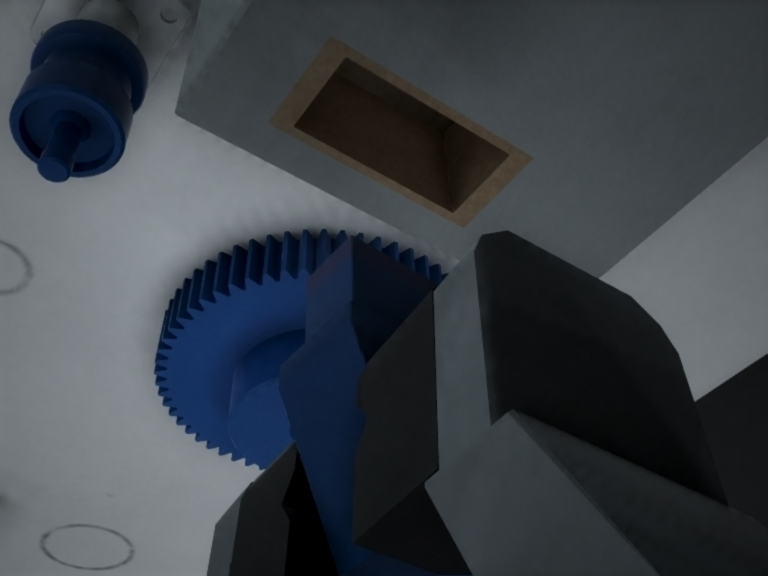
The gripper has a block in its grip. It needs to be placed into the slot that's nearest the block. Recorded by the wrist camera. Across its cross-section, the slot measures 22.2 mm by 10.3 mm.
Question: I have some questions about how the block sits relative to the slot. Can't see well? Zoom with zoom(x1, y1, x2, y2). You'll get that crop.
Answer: zoom(170, 40, 610, 480)
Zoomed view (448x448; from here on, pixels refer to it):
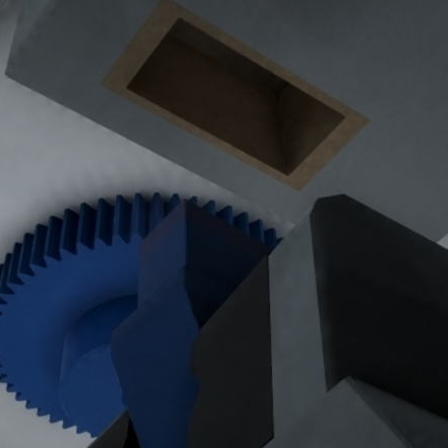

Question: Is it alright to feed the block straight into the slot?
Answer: Not yet. Twist the block 4° counterclockwise, as seen from its rear end. Then slide it straight in.

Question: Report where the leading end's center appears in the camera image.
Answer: [245, 267]

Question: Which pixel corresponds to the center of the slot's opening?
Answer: [237, 102]

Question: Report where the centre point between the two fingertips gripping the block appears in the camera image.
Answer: [255, 365]

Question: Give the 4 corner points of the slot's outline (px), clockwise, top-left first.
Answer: [178, 16], [346, 116], [288, 176], [125, 88]

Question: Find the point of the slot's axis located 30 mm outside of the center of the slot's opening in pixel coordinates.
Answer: [254, 309]

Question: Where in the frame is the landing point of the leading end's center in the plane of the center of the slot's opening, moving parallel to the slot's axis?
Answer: [233, 104]

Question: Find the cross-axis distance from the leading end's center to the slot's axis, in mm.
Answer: 1 mm
